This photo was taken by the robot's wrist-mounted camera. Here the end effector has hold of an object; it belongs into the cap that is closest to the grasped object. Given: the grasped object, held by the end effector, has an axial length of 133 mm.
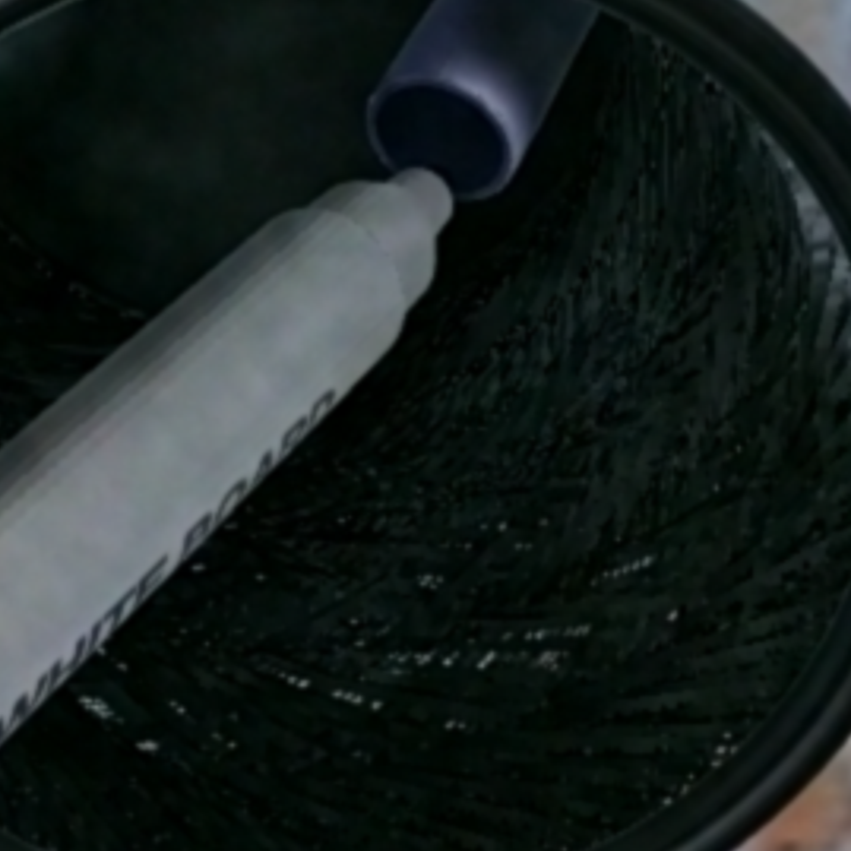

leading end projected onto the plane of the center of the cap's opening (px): [458, 155]

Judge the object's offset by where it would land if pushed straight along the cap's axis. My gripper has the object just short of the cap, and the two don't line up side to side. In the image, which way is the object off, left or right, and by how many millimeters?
Right, 2.4 mm

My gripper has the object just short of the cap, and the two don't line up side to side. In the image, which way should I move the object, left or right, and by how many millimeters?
Left, 2.4 mm
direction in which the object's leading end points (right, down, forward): [0.53, -0.33, 0.78]
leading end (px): [447, 174]
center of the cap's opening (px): [438, 140]

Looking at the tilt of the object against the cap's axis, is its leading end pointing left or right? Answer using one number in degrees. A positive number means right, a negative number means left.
10

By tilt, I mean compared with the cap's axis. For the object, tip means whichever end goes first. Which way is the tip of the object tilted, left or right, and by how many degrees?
Right, 10 degrees

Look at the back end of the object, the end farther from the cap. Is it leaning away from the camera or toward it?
Toward it

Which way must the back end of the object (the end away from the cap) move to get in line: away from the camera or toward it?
Away from the camera
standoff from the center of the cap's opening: 3.0 mm
